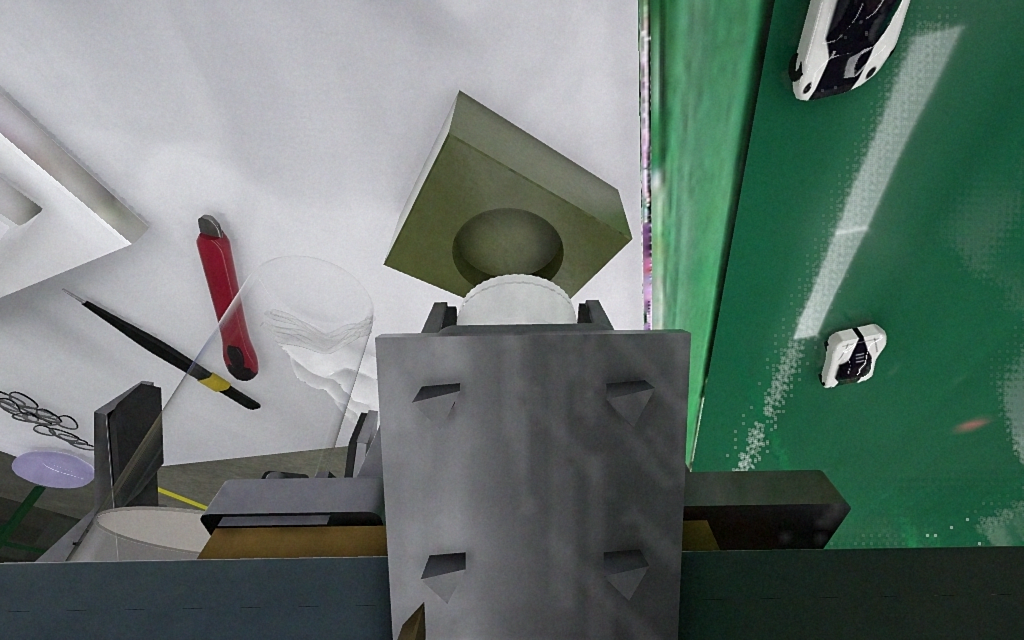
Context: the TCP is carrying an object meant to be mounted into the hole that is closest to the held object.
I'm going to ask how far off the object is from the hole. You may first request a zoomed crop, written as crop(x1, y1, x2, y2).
crop(390, 150, 650, 410)
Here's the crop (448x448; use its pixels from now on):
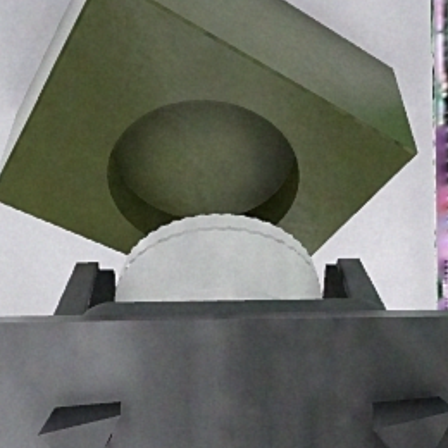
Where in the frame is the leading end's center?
[218, 288]
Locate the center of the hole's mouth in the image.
[203, 182]
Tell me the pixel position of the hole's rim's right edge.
[298, 184]
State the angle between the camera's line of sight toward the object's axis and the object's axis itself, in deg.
47 degrees
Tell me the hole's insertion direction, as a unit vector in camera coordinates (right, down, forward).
[0.01, -0.75, 0.66]
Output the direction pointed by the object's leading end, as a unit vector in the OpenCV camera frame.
[-0.01, -0.74, 0.67]
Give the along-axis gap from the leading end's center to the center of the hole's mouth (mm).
30.6 mm
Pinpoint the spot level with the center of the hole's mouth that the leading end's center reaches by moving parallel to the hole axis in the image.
[218, 185]
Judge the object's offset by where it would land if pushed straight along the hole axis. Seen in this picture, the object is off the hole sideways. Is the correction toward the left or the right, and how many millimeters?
Toward the left, 3.4 mm
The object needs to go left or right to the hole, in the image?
Left
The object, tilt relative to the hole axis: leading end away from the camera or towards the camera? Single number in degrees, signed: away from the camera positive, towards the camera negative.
1
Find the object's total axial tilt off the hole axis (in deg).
2 degrees
